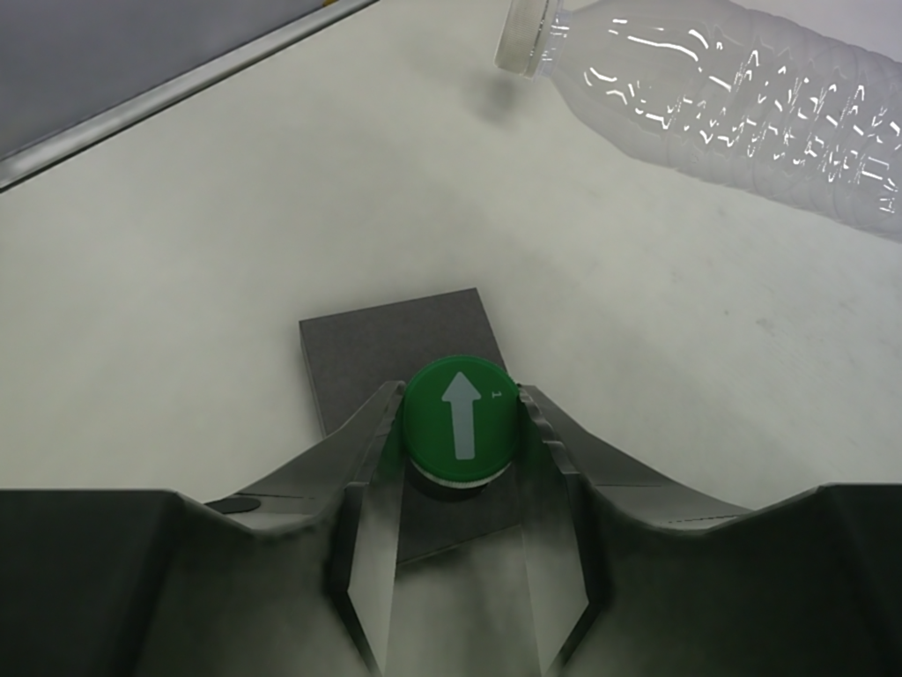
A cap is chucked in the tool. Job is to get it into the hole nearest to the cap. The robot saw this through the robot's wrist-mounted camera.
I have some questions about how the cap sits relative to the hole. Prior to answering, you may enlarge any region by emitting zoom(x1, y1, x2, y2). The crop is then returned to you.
zoom(300, 280, 580, 560)
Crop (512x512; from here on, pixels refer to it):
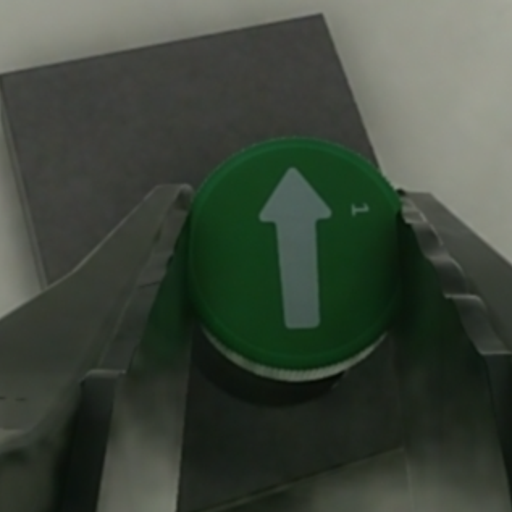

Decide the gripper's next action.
Tilt the cap's back end 11° right and 7° toward the top of the picture, pivoting on its leading end. Shift the cap 2.7 mm right and 2.5 mm toward the top of the picture. Then push it straight in.
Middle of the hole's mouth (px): (273, 305)
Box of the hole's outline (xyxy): [174, 211, 368, 406]
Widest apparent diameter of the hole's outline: 199 px
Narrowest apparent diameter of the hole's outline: 188 px
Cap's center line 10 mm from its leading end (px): (296, 252)
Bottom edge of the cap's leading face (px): (295, 381)
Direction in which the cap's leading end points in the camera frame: [-0.01, 0.32, 0.95]
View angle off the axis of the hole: 18°
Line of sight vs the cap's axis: 10°

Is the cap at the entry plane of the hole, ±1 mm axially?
No
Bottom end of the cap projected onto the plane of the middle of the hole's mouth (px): (256, 319)
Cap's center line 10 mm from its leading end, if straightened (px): (311, 243)
